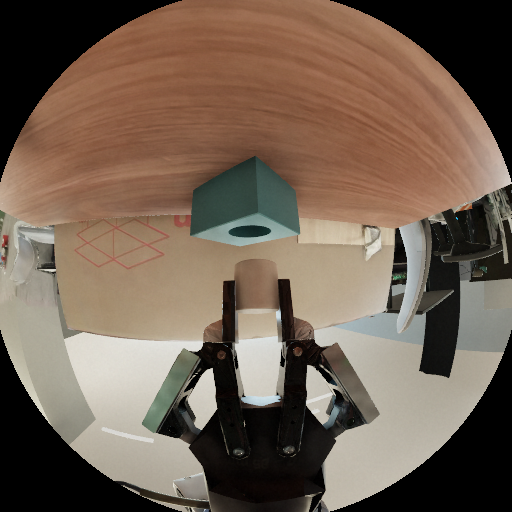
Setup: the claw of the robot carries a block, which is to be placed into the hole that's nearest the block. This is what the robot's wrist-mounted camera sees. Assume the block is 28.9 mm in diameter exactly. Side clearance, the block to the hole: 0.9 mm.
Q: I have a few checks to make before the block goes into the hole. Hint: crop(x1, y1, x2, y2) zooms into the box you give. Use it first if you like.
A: crop(180, 190, 330, 340)
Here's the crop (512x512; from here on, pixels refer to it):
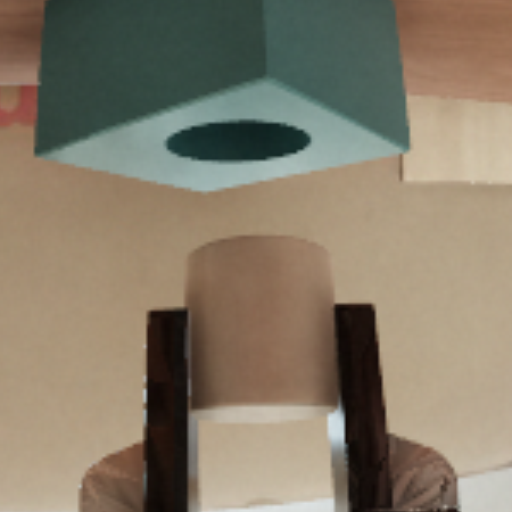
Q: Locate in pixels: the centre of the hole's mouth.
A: (238, 143)
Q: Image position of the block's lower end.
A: (258, 262)
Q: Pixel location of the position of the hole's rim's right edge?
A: (312, 141)
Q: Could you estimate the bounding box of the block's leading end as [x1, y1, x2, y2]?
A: [184, 233, 332, 285]
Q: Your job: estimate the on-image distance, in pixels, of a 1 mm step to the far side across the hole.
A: 1.3
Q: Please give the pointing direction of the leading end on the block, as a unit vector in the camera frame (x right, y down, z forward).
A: [-0.03, -0.92, 0.40]
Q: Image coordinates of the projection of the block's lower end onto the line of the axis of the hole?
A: (242, 264)
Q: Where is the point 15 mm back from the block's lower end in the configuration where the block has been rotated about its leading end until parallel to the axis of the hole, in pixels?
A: (261, 339)
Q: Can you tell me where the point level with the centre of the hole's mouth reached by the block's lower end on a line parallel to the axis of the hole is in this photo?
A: (253, 137)
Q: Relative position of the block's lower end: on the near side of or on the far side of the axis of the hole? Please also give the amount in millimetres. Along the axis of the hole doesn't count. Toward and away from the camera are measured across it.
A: Unclear from this view: somewhere between 13.0 mm to the near side and 2.0 mm to the near side. I'd look again from closer, or from another side.
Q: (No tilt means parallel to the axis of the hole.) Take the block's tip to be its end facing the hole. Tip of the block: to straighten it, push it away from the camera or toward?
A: Toward
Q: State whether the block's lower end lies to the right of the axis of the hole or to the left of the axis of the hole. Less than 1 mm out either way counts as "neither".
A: Right
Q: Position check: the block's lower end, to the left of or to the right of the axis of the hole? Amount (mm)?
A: 3.1 mm right
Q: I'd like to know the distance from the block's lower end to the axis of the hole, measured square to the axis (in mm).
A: 5.1
